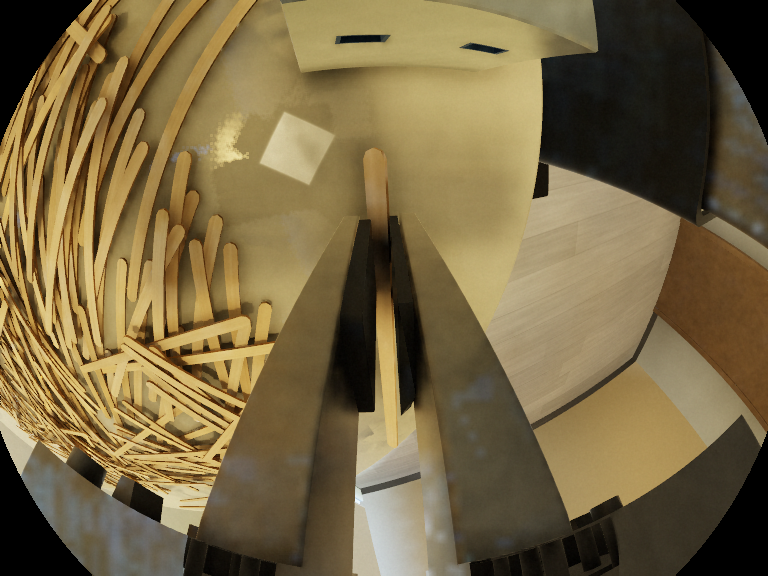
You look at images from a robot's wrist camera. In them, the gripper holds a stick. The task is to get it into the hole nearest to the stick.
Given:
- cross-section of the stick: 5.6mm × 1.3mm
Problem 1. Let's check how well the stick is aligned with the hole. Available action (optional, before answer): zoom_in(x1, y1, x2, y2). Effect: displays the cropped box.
zoom_in(220, 0, 520, 300)
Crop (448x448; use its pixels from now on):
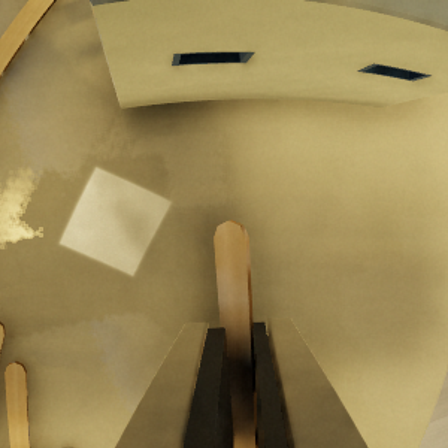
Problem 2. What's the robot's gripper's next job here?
Twist the stick 38° clockwise, as seen from its tail end. Then slide it straight in.
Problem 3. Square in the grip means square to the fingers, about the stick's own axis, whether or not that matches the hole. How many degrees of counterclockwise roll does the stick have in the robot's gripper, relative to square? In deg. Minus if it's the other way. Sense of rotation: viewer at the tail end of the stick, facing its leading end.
+27
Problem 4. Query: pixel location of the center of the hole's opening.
[212, 58]
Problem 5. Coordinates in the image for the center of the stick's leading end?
[230, 220]
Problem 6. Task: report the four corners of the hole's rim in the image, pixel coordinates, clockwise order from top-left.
[181, 54], [247, 52], [240, 62], [178, 64]
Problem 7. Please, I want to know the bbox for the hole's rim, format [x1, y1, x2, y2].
[178, 52, 247, 64]
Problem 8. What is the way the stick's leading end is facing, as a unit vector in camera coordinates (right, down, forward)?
[-0.05, -0.85, -0.53]
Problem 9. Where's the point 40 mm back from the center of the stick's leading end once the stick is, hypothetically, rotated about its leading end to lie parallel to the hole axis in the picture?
[245, 434]
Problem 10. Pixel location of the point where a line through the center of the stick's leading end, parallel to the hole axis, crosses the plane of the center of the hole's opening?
[218, 59]
